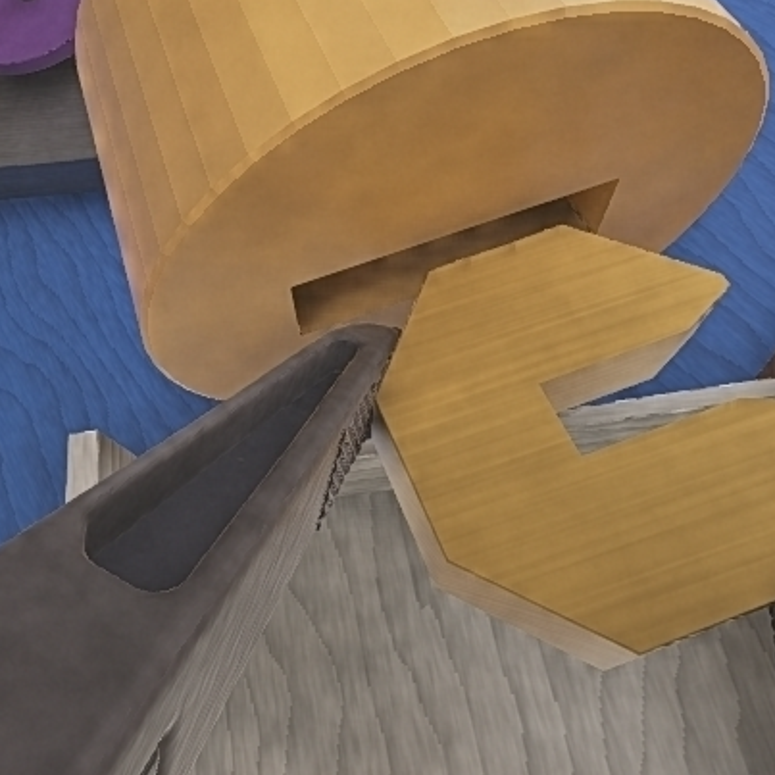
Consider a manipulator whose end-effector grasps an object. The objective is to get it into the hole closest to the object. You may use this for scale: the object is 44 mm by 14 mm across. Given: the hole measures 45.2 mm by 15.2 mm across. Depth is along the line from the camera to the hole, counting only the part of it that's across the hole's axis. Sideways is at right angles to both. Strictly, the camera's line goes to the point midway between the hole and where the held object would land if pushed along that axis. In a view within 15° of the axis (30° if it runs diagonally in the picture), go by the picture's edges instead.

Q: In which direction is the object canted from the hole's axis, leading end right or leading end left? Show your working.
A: Leading end at (488, 274)
30 mm back along its center line: (621, 495)
If it were straight, that would be at (613, 498)
The difference has a component of 9.4 px right
At about 9.43 px/mm, that's 9.4 / 9.43 = 1.0 mm
Its back end leans asin(1.0 / 30) = 2° that way, so its leading end points left
Answer: Left

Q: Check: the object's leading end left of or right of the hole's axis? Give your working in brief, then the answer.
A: Leading end at (488, 274), hole at (452, 260)
Gap along the axis ≈ 4.4 mm
Pushed straight in, it lands at (473, 247)
Its miss has a component of 25.2 px right
Scale that way ≈ 7.56 px/mm
Offset = 25.2 / 7.56 = 3.3 mm
Answer: Right

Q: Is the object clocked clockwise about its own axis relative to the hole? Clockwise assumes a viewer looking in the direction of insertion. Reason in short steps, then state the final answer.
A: Across its leading end, its midline runs from (413, 300) to (562, 248)
Matched to the hole, that would run from (413, 301) to (562, 247)
So it's rolled about 2° clockwise
Answer: Yes
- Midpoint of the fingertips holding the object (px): (574, 445)
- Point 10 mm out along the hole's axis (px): (485, 323)
